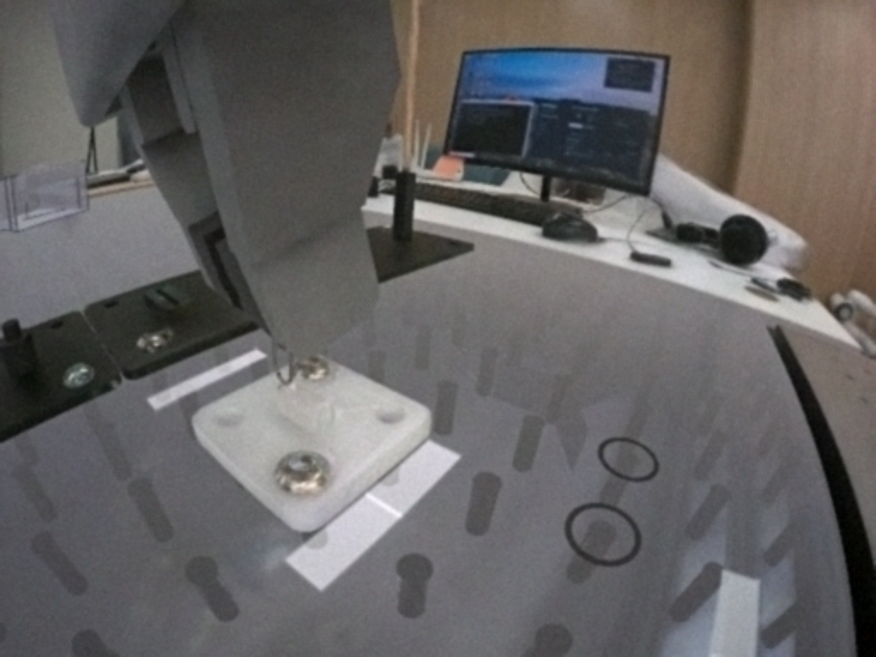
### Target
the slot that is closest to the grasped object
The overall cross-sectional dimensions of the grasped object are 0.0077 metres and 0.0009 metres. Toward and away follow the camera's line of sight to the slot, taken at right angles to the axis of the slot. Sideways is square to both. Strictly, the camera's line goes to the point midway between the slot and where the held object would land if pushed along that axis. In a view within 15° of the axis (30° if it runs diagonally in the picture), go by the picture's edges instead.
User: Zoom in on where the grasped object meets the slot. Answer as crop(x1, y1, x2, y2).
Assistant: crop(200, 320, 380, 500)
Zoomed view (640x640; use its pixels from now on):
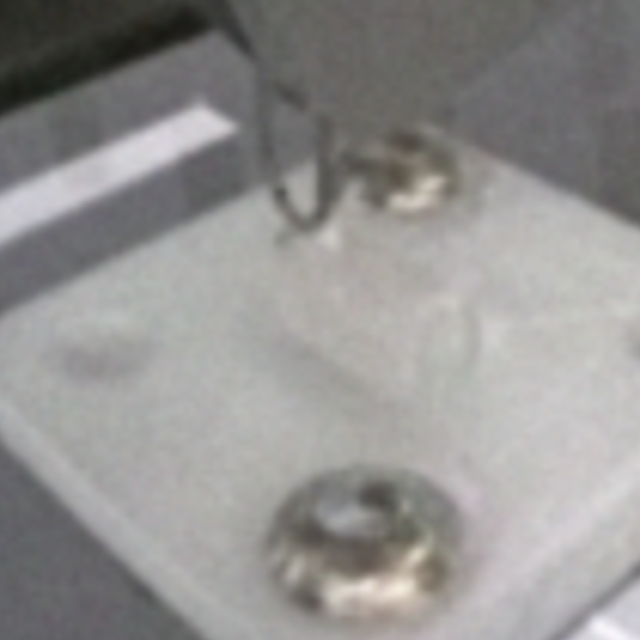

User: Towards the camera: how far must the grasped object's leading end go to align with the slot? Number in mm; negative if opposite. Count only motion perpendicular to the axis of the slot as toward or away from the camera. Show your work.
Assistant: Bottom at (297, 229), slot at (375, 255)
Gap along the axis ≈ 3.1 mm
Pushed straight in, it lands at (302, 274)
Its miss has a component of 11.5 px closer to the camera
Scale that way ≈ 9.88 px/mm
Offset = 11.5 / 9.88 = 1.2 mm
So: -1.2

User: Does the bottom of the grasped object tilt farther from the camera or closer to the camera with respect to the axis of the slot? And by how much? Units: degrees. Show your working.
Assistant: Bottom at (297, 229)
10 mm back along its center line: (292, 64)
If it were straight, that would be at (279, 68)
The difference has a component of 3.6 px farther from the camera
At about 8.57 px/mm, that's 3.6 / 8.57 = 0.4 mm
Its tail end leans asin(0.4 / 10) = 2° that way, so its bottom points closer to the camera
So: 2° closer
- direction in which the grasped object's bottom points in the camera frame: [-0.14, 0.92, 0.36]
